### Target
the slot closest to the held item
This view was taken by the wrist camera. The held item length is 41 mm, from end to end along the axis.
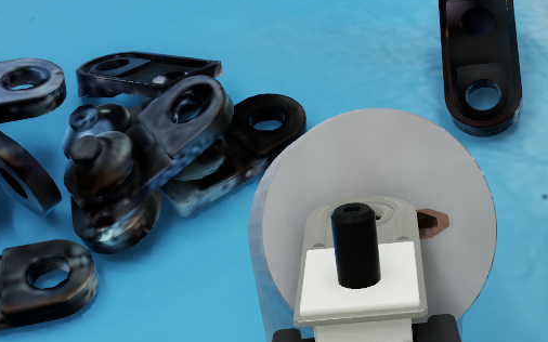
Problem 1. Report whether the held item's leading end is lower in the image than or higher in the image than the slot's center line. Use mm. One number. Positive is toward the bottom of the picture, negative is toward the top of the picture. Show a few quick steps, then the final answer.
Leading end at [361, 198], slot at [382, 229]
Gap along the axis ≈ 0.6 mm
Pushed straight in, it lands at [360, 199]
Its miss has a component of 30.2 px toward the top of the picture
Scale that way ≈ 6.17 px/mm
Offset = 30.2 / 6.17 = 4.9 mm
=> -4.9

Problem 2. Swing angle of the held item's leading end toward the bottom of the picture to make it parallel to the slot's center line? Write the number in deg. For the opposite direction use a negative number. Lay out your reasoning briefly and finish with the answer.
Leading end at [361, 198]
30 mm back along its center line: [360, 281]
If it were straight, that would be at [410, 185]
The difference has a component of 95.6 px toward the bottom of the picture
At about 7.45 px/mm, that's 95.6 / 7.45 = 12.8 mm
Its tail end leans asin(12.8 / 30) = 25° that way, so its leading end points toward the top of the picture
=> 25

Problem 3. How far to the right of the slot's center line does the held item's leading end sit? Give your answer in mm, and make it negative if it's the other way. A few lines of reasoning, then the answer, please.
Leading end at [361, 198], slot at [382, 229]
Gap along the axis ≈ 0.6 mm
Pushed straight in, it lands at [360, 199]
Its miss has a component of 21.6 px left
Scale that way ≈ 6.02 px/mm
Offset = 21.6 / 6.02 = 3.6 mm
=> -3.6

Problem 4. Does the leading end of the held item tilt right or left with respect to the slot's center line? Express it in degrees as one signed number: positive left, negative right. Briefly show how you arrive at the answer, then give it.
Leading end at [361, 198]
30 mm back along its center line: [360, 281]
If it were straight, that would be at [410, 185]
The difference has a component of 43.3 px left
At about 7.25 px/mm, that's 43.3 / 7.25 = 6.0 mm
Its tail end leans asin(6.0 / 30) = 12° that way, so its leading end points right
=> -12
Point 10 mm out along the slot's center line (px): [397, 227]
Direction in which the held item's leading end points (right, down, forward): [-0.02, -0.41, 0.91]
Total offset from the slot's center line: 6.1 mm
